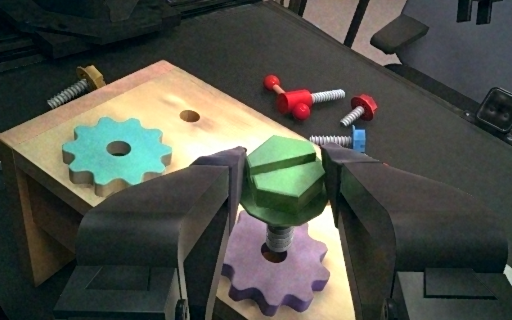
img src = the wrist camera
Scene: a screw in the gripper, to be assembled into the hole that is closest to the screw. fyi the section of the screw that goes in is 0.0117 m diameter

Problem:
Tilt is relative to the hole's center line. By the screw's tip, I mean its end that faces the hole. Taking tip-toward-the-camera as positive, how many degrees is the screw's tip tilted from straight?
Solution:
-15 degrees
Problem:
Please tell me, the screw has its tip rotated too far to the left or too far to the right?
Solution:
Too far to the right.
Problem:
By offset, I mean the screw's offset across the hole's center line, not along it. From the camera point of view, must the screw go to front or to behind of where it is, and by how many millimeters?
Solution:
To front, 2.5 mm
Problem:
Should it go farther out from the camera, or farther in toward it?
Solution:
Farther in toward the camera, 2.5 mm.
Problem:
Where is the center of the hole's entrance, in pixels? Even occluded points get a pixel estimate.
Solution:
(274, 251)
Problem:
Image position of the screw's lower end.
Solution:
(277, 241)
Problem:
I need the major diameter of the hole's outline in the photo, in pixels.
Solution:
27 px
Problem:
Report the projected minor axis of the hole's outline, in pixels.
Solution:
21 px
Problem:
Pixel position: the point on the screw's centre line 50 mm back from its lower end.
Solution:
(282, 177)
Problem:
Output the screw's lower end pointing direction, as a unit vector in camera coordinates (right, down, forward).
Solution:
[0.01, 0.60, 0.80]
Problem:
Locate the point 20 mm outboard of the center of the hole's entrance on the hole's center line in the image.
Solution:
(285, 222)
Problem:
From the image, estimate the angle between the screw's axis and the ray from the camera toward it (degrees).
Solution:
27 degrees
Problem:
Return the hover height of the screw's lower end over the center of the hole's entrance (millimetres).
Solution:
4.0 mm
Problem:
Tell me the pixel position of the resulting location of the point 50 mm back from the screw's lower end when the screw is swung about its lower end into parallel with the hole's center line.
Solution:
(310, 158)
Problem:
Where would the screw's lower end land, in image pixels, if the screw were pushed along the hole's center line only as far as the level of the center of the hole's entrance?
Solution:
(275, 247)
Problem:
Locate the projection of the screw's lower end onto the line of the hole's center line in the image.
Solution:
(276, 245)
